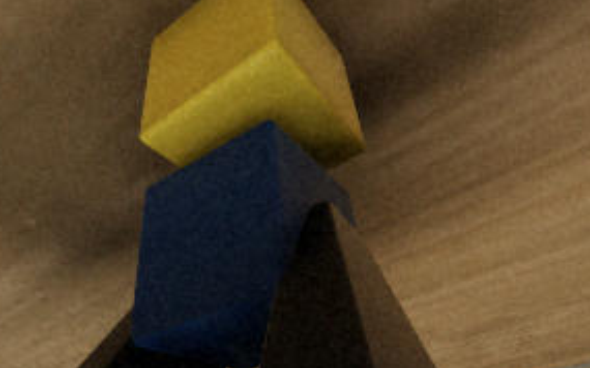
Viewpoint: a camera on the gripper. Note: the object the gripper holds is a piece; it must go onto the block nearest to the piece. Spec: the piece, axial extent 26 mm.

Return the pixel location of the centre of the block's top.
(257, 147)
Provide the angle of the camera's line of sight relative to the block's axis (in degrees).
46
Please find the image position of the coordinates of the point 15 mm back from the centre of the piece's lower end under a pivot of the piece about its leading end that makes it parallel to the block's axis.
(255, 268)
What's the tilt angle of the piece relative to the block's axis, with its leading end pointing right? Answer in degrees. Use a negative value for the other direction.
0
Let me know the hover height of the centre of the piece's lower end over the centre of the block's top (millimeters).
4.4
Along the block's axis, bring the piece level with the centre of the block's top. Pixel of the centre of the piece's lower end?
(249, 169)
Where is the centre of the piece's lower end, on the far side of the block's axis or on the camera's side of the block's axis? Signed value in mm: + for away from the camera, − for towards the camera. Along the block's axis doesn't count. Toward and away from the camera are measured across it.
+5.5
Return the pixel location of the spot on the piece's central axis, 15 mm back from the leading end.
(254, 271)
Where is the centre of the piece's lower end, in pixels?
(250, 189)
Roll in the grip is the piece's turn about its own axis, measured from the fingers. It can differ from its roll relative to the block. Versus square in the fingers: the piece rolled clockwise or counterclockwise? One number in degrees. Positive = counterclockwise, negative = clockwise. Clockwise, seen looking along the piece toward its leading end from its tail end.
0
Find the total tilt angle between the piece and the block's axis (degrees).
3
